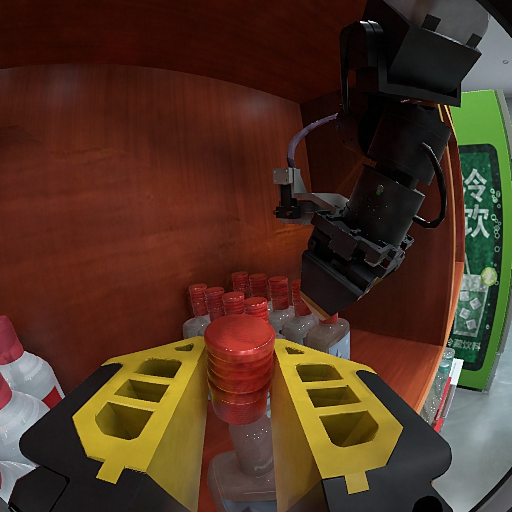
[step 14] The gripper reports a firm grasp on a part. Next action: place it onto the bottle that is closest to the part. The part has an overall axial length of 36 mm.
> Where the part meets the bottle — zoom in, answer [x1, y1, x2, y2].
[140, 262, 390, 512]
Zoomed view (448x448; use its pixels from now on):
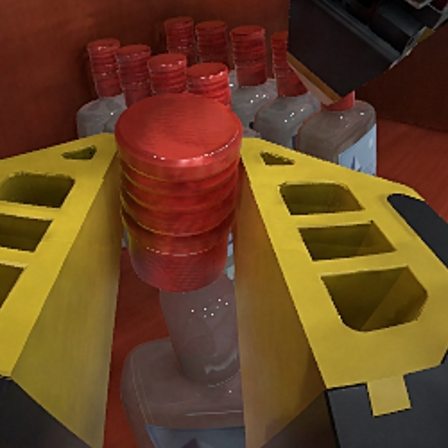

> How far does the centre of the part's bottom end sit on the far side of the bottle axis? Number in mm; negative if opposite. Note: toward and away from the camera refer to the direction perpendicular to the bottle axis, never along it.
-4

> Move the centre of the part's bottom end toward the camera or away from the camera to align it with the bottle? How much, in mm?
Away, 4 mm

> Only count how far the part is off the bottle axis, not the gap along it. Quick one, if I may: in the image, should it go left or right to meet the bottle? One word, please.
right

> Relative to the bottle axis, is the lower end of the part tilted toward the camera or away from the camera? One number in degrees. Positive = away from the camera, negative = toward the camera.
9

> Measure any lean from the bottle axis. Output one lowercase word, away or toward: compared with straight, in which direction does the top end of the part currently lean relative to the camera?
toward

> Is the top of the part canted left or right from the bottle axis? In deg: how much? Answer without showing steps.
Right, 7°

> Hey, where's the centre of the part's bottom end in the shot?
(178, 256)

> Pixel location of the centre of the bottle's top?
(196, 291)

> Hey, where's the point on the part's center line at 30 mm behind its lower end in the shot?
(178, 152)

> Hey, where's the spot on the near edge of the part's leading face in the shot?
(185, 294)

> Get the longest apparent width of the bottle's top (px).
75 px

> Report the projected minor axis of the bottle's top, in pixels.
51 px

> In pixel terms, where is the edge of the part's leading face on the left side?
(131, 260)

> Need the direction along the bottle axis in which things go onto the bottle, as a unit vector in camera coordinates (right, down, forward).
[0.11, 0.98, 0.17]

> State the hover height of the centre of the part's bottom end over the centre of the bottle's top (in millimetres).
17 mm

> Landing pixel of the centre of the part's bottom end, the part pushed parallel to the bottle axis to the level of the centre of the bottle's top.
(189, 305)
